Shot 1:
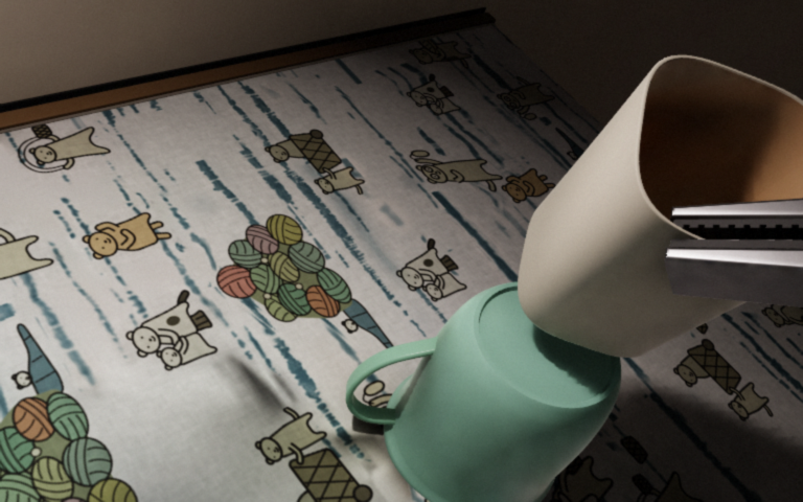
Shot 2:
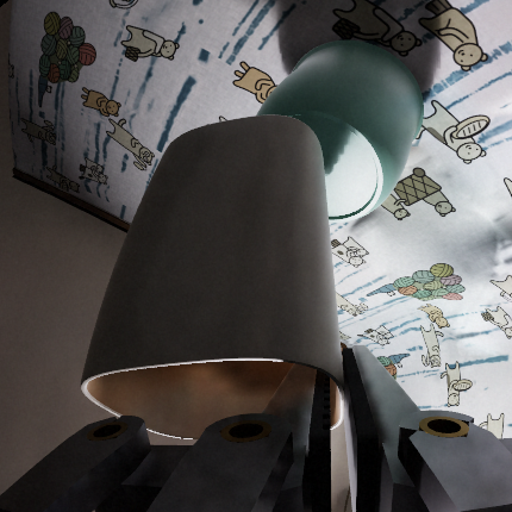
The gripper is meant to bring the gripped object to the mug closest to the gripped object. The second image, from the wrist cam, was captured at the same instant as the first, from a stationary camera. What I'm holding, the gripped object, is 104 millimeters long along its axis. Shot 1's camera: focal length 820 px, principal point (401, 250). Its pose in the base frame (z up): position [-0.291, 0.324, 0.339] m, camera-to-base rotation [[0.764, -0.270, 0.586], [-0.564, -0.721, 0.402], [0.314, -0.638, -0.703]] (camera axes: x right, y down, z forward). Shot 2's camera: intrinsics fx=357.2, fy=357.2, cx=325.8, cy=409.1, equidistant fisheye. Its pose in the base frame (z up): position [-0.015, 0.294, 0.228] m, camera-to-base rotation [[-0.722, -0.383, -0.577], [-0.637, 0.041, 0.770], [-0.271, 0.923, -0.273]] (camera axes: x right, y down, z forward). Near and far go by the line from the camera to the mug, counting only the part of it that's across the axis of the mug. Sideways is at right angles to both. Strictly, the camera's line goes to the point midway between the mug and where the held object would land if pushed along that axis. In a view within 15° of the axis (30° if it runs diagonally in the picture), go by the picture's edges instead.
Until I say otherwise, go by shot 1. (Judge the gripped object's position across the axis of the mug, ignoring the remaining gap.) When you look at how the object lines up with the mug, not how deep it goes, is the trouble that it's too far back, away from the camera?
Yes
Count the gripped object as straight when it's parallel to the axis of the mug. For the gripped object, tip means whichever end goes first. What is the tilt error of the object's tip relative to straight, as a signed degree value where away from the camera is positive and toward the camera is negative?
+16.4°
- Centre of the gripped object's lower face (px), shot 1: (591, 277)
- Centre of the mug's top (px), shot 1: (548, 341)
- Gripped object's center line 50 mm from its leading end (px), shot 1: (651, 229)
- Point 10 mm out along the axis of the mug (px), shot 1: (558, 328)
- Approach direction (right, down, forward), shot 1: [-0.31, 0.64, 0.70]
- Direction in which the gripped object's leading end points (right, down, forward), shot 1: [-0.24, 0.39, 0.89]
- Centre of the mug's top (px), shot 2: (314, 172)
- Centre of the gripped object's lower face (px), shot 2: (247, 180)
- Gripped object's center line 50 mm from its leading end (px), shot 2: (234, 264)
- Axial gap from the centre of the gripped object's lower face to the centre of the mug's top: 22.1 mm
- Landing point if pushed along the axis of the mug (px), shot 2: (266, 154)
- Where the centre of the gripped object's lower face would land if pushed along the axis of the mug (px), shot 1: (568, 308)
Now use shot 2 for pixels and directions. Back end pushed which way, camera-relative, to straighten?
Away from the camera.
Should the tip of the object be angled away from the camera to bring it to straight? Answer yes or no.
no
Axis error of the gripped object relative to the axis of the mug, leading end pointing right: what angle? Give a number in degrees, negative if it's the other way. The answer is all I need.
-15.4
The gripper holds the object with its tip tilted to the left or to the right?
The tip is tilted to the left.
